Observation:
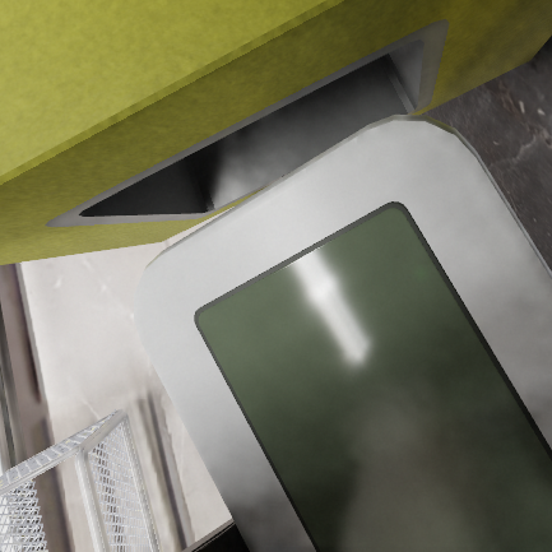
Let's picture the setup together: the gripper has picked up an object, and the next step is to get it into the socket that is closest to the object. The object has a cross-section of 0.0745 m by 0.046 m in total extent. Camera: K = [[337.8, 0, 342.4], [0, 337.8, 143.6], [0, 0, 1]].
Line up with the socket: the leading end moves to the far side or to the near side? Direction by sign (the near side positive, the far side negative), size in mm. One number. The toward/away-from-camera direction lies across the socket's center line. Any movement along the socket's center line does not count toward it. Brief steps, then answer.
Leading end at [293, 178], socket at [282, 150]
Gap along the axis ≈ 7.5 mm
Pushed straight in, it lands at [282, 151]
Its miss has a component of 0.1 px to the far side
Scale that way ≈ 1.17 px/mm
Offset = 0.1 / 1.17 = 0.1 mm
Answer: 0.1

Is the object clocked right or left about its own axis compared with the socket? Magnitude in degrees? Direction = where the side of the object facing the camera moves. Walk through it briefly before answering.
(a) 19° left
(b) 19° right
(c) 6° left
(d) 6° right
Across its leading end, its midline runs from [199, 234] to [399, 113]
Matched to the socket, that would run from [193, 238] to [399, 114]
So it's rolled about 6° left
Answer: c

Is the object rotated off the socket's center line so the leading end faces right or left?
Left

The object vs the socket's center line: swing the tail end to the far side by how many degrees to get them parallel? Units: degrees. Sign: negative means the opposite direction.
-9

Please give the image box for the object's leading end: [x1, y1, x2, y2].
[132, 106, 400, 268]

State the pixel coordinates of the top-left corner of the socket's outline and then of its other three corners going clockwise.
[68, 217], [425, 33], [417, 109], [207, 213]

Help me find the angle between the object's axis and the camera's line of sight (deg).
87°

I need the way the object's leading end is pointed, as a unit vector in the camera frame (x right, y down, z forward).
[-0.51, -0.86, 0.07]

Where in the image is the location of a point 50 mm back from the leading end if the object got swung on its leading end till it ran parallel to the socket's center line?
[383, 393]
